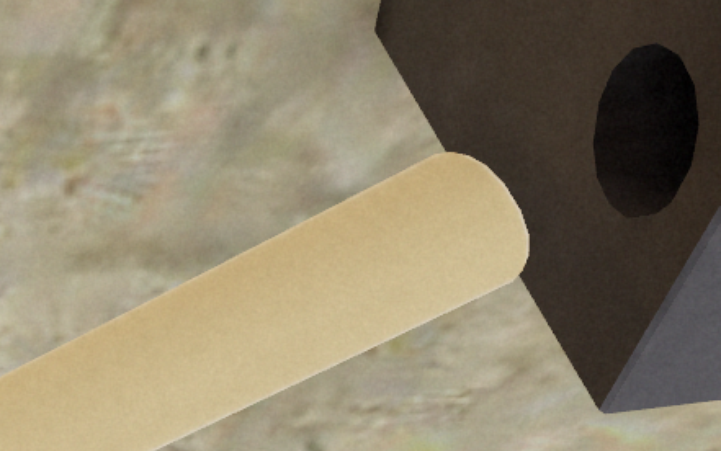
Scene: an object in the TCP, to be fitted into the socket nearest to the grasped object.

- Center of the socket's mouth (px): (641, 134)
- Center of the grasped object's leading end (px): (489, 208)
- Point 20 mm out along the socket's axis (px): (386, 185)
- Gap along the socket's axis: 13.5 mm
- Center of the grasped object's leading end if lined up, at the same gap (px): (465, 169)
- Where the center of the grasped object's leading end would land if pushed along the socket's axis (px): (674, 174)
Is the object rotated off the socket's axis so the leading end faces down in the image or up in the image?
Up
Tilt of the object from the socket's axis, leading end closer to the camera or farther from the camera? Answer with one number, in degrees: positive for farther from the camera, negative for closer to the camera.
-2
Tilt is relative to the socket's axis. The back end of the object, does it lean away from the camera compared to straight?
Yes
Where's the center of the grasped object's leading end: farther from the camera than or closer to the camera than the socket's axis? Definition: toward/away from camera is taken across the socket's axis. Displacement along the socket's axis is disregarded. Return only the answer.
Closer
